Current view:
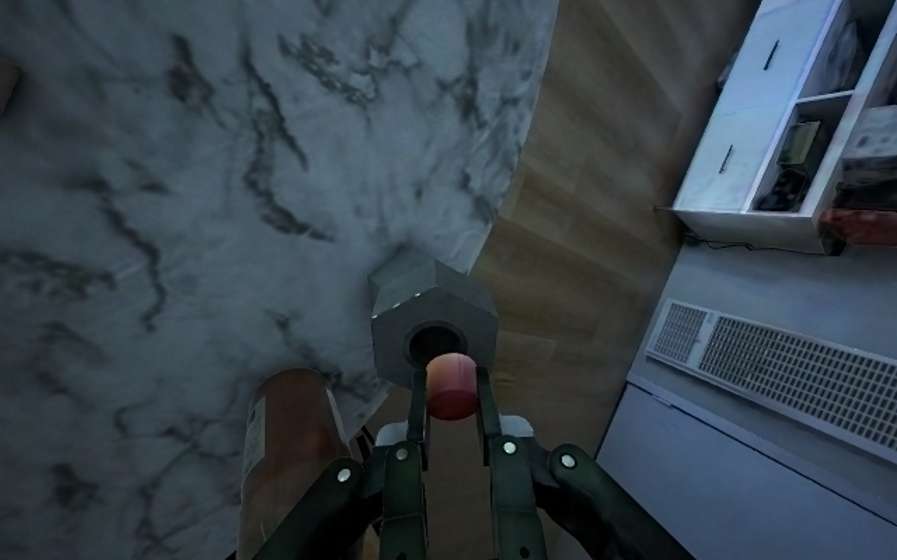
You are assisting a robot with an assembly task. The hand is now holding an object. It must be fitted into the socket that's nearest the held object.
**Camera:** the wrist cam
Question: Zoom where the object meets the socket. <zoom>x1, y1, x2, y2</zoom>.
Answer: <zoom>360, 300, 510, 450</zoom>
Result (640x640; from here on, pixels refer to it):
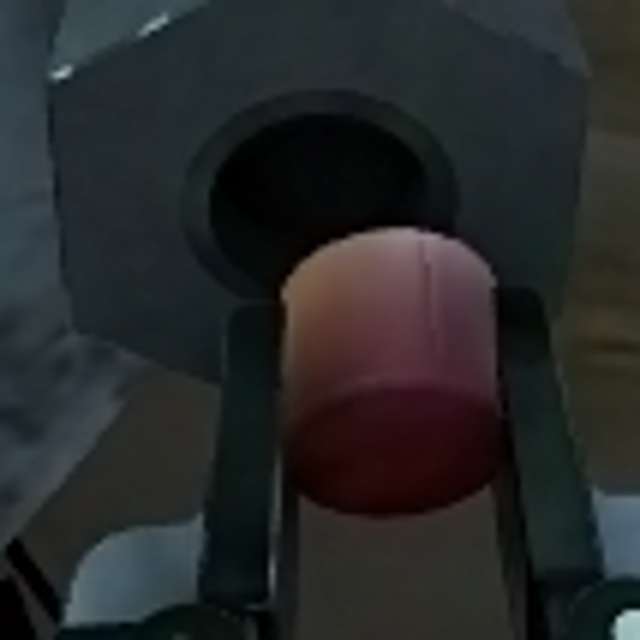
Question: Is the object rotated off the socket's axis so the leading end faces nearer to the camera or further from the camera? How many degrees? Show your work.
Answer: If it were straight, the object would be seen about 42° from end-on
It's seen about 52° from end-on
Its back end leans 52 - 42 = 10° further from the camera, so its leading end points nearer to the camera
=> 10 deg nearer
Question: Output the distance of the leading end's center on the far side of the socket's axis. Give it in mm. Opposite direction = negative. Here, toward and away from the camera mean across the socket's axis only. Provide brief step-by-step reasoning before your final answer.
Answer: Leading end at [388, 301], socket at [320, 208]
Gap along the axis ≈ 18.7 mm
Pushed straight in, it lands at [378, 200]
Its miss has a component of 3.5 px nearer to the camera
Scale that way ≈ 6.33 px/mm
Offset = 3.5 / 6.33 = 0.6 mm
=> -0.6
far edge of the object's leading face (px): [391, 368]
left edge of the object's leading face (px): [278, 309]
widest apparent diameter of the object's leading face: 217 px
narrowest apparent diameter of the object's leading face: 140 px
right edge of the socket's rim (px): [432, 199]
